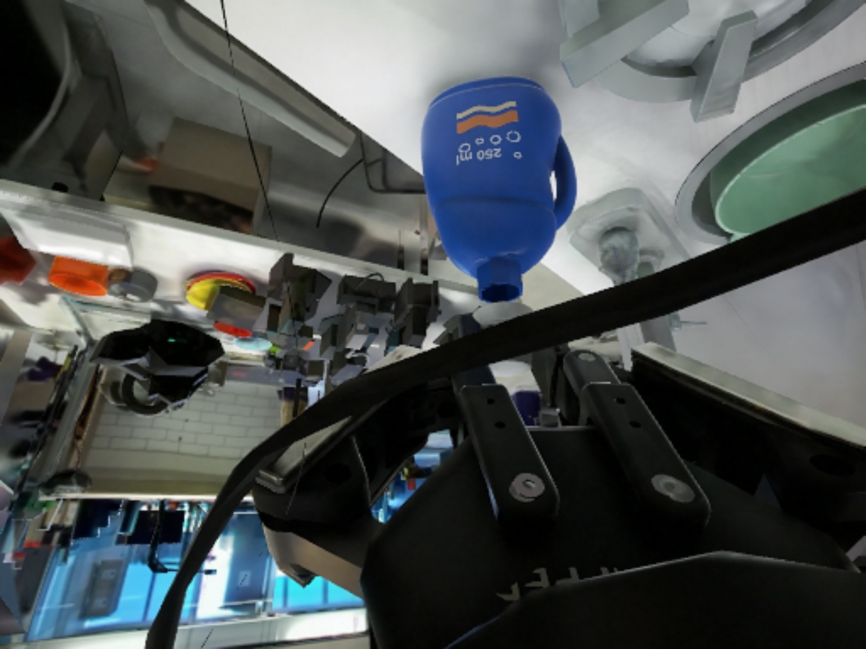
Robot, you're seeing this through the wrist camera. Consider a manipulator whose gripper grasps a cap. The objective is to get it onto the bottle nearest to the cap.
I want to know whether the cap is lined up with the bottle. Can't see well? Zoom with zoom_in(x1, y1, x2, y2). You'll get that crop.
zoom_in(430, 240, 600, 410)
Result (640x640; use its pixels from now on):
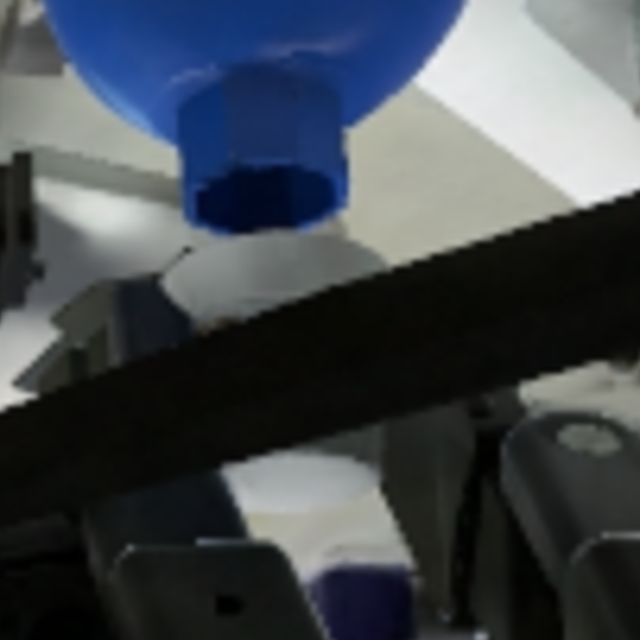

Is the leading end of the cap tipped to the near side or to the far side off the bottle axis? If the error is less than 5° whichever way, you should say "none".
none

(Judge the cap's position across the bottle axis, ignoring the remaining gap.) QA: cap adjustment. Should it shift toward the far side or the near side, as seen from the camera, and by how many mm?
Far side, 3.9 mm

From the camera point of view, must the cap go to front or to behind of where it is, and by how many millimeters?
To behind, 3.9 mm
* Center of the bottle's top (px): x=265, y=200
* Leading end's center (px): x=274, y=280
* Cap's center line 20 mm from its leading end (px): x=288, y=454
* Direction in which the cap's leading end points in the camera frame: [0.00, -0.91, 0.41]
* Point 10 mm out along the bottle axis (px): x=273, y=279

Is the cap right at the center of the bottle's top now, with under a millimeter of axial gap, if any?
No
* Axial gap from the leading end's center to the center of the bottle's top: 12.1 mm
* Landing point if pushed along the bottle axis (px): x=265, y=184
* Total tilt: 1°
